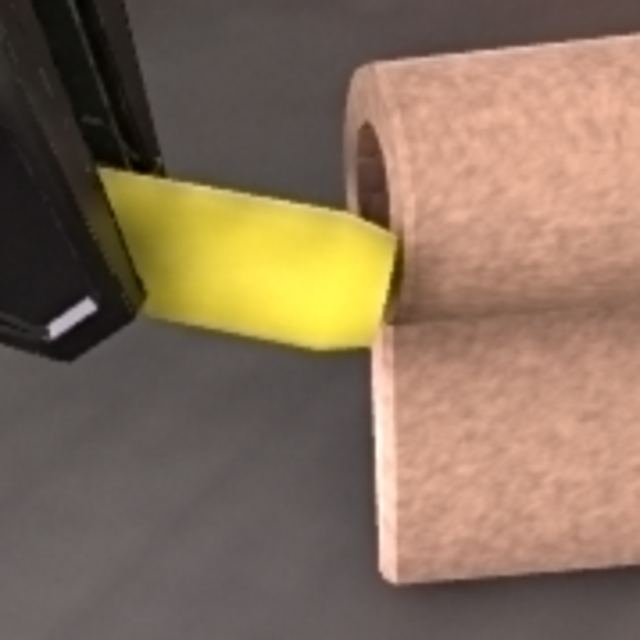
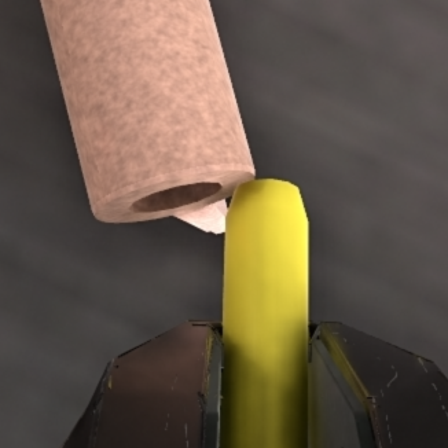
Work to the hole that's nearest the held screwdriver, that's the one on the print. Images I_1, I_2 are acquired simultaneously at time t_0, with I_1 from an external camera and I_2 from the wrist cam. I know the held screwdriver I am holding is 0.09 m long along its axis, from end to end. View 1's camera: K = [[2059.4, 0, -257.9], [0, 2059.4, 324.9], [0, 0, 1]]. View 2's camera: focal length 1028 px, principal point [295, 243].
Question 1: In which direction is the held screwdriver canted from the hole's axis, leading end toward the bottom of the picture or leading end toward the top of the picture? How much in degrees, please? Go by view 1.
17° down
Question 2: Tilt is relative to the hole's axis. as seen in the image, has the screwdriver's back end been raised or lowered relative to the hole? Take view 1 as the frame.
it's been raised.
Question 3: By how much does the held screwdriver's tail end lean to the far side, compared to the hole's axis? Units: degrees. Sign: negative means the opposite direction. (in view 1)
9
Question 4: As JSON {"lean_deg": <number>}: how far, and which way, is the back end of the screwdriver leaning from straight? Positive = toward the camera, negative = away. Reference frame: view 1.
{"lean_deg": -9}
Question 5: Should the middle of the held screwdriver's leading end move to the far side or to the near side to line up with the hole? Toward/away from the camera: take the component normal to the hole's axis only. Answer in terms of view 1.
Far side
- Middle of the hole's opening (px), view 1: [372, 195]
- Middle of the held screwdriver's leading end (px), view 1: [384, 291]
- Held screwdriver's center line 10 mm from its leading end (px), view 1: [215, 259]
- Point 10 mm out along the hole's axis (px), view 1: [211, 212]
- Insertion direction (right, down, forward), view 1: [0.99, -0.10, -0.10]
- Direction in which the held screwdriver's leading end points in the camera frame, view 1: [0.95, 0.20, -0.24]
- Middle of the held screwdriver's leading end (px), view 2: [267, 192]
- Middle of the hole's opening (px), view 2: [175, 197]
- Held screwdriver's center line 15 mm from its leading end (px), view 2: [265, 334]
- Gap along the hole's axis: 1.3 mm
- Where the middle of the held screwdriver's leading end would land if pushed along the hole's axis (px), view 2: [264, 179]
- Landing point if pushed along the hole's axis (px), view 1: [407, 289]
